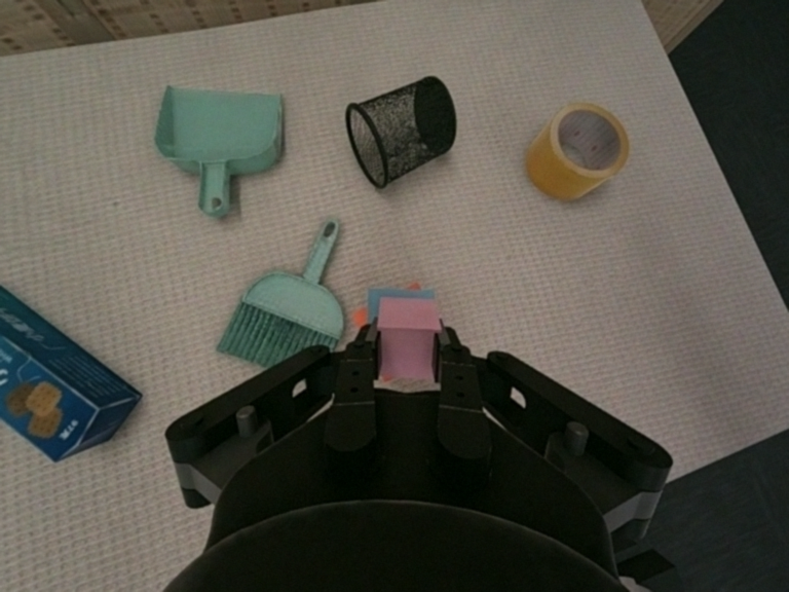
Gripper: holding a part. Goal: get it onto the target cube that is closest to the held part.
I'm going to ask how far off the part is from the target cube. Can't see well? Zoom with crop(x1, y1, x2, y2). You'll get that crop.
crop(310, 230, 470, 390)
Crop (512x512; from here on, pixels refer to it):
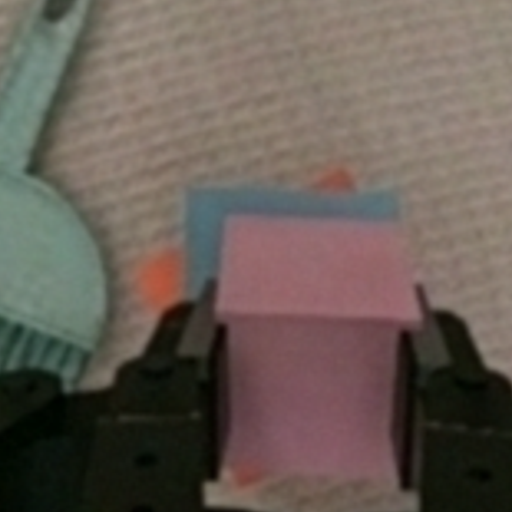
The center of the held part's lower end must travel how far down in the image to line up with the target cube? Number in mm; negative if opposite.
0.5
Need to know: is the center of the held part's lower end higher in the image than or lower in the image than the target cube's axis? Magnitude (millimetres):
0.5 mm higher
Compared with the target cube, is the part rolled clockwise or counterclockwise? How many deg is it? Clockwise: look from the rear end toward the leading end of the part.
1.2° counterclockwise
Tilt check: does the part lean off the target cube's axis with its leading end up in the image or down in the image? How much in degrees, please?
34.7° up
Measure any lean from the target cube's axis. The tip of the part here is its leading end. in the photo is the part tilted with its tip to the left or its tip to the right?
right
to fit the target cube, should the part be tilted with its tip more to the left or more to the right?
left
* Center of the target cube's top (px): [292, 297]
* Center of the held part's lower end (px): [311, 292]
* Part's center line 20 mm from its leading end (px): [310, 348]
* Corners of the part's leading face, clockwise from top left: [227, 214], [401, 219], [389, 364], [230, 358]
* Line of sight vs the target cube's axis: 6.4°
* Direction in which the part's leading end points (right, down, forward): [0.06, -0.44, 0.90]
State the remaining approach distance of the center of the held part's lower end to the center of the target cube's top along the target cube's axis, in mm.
Hard to tell when looking along the axis: probably 9 to 28 mm. A look from the side would help.
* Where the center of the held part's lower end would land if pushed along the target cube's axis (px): [303, 295]
